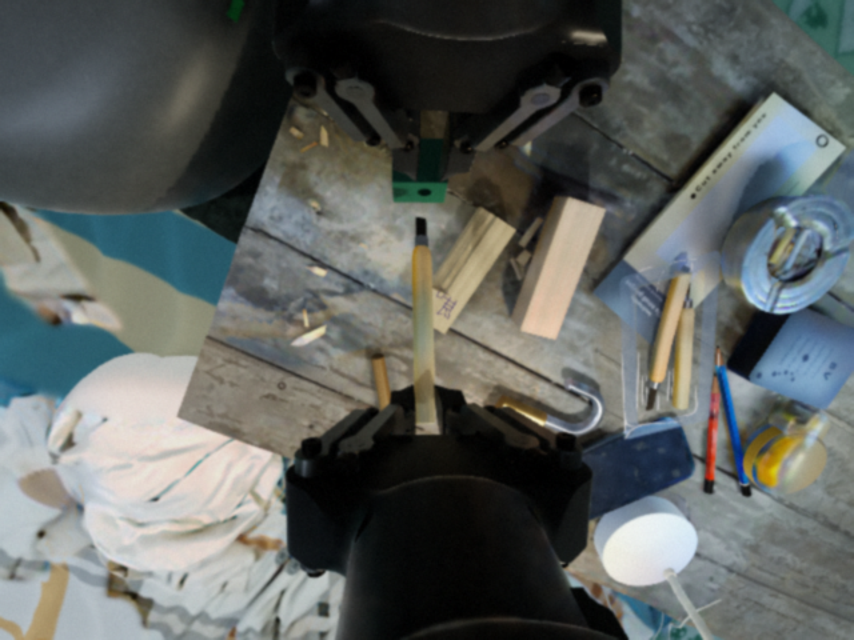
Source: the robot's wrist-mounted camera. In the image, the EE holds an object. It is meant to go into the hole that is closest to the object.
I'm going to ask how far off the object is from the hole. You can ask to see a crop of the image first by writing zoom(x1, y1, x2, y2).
zoom(350, 150, 490, 290)
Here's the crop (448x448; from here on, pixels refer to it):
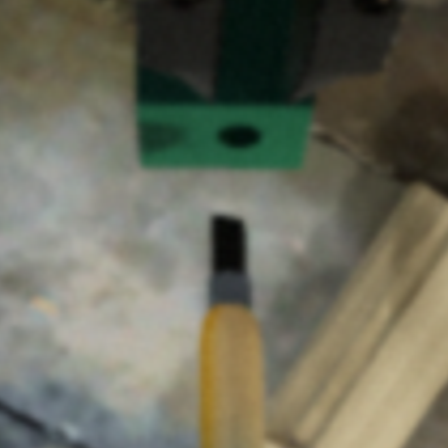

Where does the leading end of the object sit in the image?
(227, 215)

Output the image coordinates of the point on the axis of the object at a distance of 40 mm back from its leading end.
(231, 407)

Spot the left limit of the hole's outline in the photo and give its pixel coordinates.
(216, 136)

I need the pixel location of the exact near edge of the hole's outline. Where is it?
(239, 124)

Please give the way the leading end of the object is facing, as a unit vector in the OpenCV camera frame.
[-0.02, -0.98, 0.19]

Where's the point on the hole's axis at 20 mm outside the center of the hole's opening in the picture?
(240, 227)

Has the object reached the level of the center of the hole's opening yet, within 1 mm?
No

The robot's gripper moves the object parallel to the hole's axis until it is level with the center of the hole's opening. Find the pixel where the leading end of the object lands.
(226, 130)

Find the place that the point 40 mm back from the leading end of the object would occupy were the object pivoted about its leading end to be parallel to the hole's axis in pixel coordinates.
(230, 407)

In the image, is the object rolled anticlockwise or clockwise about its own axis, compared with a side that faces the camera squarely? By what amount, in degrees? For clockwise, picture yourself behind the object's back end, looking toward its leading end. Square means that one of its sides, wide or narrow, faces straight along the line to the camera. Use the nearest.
Hard to tell from this view: probably between 47° clockwise and 1° clockwise. I'd look again from closer, or from another side.
